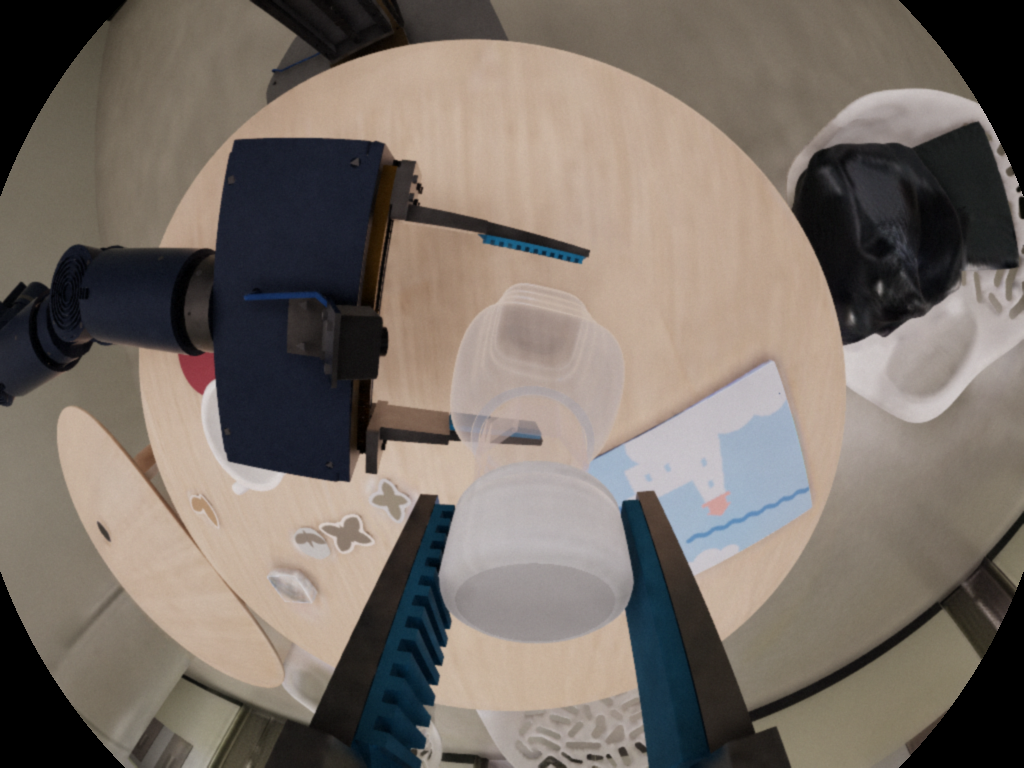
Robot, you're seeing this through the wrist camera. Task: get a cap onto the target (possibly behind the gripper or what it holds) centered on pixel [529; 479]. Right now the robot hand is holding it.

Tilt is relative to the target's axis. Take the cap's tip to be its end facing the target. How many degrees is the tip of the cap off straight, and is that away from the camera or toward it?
7.3°, toward the camera

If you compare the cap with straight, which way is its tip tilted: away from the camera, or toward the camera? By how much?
Toward the camera, 7.3 degrees

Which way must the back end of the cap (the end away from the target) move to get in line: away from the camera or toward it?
Toward it

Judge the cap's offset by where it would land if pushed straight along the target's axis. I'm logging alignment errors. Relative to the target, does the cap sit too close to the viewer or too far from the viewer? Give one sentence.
It sits too far from the viewer.

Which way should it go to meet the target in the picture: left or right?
Left
